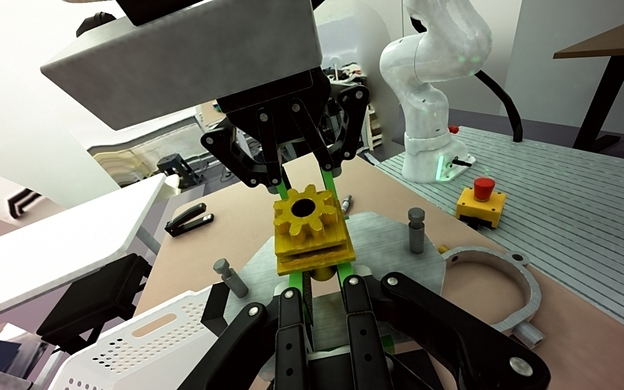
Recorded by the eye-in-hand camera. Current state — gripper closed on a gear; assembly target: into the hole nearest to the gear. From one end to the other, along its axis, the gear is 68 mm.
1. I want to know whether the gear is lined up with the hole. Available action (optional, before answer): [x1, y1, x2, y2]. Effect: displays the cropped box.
[240, 120, 410, 290]
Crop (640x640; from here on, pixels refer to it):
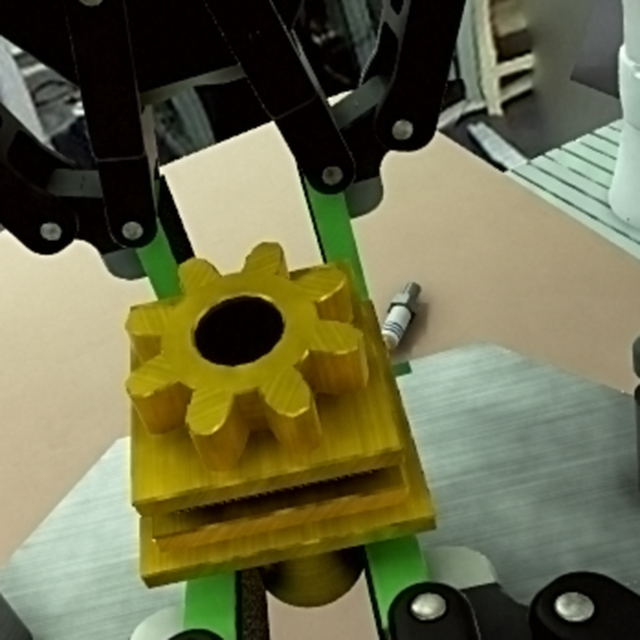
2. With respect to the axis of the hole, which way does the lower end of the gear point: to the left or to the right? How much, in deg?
2 degrees left
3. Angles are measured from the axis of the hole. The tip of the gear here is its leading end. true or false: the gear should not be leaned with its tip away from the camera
true
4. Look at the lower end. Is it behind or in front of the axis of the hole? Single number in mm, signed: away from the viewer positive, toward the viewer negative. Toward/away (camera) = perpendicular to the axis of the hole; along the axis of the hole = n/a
-2.7
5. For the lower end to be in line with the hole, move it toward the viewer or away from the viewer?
Away
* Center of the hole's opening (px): (326,569)
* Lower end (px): (309,552)
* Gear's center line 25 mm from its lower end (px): (289,487)
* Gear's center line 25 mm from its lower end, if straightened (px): (275,466)
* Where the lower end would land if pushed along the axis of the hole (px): (322,583)
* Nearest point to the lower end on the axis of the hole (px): (314,538)
